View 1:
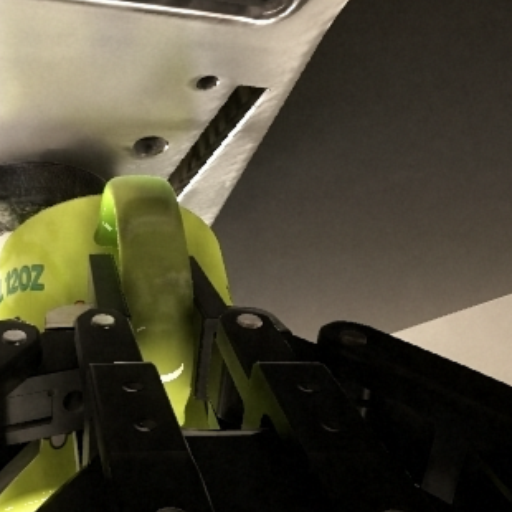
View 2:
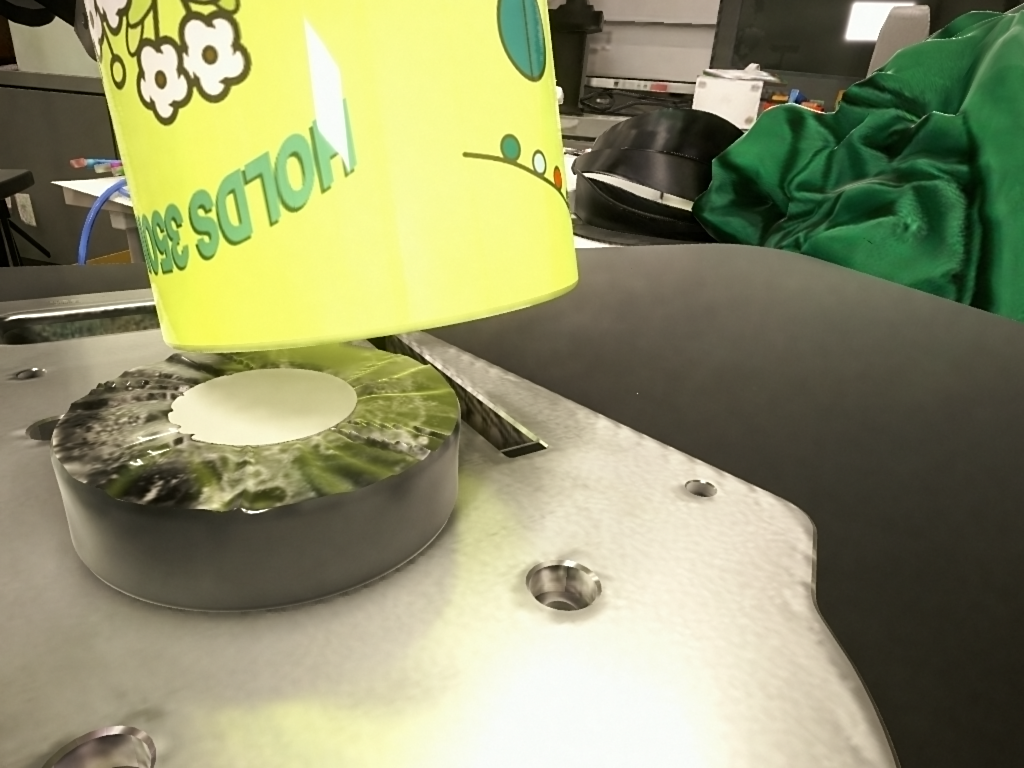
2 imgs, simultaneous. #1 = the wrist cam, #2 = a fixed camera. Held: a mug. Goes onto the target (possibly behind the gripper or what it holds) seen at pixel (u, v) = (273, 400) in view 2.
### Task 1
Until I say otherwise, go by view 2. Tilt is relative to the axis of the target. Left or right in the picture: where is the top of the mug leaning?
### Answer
Left
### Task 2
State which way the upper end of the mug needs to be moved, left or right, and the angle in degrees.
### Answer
Right, 7.8 degrees
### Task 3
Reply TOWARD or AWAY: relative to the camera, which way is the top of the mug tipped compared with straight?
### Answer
AWAY
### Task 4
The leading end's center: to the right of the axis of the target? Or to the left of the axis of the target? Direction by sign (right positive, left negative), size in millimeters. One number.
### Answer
+22.1
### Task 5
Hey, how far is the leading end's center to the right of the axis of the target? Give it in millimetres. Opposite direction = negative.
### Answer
+22.1
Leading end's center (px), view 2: (381, 308)
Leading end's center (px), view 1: (107, 267)
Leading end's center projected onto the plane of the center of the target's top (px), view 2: (382, 357)
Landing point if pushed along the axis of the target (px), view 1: (105, 241)
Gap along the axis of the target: 11.3 mm
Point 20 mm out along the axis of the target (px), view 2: (264, 298)
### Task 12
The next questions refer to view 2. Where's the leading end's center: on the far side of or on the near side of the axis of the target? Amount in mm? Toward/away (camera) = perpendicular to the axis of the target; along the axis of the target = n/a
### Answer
20.0 mm to the far side
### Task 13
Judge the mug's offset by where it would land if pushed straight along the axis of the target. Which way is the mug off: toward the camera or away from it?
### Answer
Away from the camera, 20.0 mm.
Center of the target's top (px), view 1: (32, 249)
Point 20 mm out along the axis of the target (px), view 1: (33, 295)
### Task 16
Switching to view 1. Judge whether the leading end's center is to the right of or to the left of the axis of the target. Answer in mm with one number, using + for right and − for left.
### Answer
+29.5
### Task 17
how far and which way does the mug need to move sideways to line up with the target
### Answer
29.5 mm left
